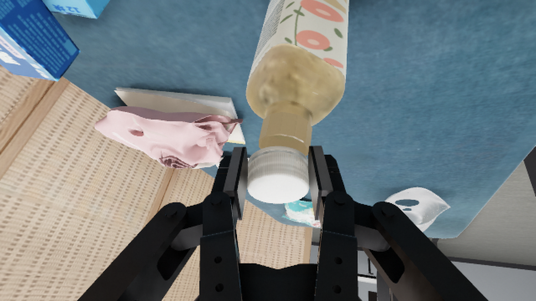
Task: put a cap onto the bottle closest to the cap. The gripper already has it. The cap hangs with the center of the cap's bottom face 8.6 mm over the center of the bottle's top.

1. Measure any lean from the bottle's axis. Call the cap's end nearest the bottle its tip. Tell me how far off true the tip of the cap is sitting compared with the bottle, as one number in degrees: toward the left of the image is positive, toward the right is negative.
9°
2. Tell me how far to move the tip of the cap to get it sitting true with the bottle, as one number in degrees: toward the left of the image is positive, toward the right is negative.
-9°
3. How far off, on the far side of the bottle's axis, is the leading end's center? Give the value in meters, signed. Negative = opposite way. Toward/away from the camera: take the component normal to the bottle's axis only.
0.0072
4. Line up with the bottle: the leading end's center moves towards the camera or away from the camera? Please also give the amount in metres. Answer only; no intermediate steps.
0.0072 m towards
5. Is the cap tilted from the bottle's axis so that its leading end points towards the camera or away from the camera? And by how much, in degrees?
10 degrees away
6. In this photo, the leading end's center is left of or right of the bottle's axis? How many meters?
0.0019 m left
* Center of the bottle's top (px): x=283, y=147
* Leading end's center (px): x=277, y=164
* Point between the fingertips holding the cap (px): x=277, y=164
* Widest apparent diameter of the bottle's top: 52 px
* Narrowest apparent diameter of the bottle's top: 25 px
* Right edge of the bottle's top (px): x=309, y=152
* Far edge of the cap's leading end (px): x=276, y=179
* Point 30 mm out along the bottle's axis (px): x=276, y=193
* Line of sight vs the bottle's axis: 62 degrees
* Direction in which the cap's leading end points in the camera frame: [0.02, -0.79, 0.61]
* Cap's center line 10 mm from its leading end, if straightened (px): x=275, y=179
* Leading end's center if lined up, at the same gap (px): x=281, y=160
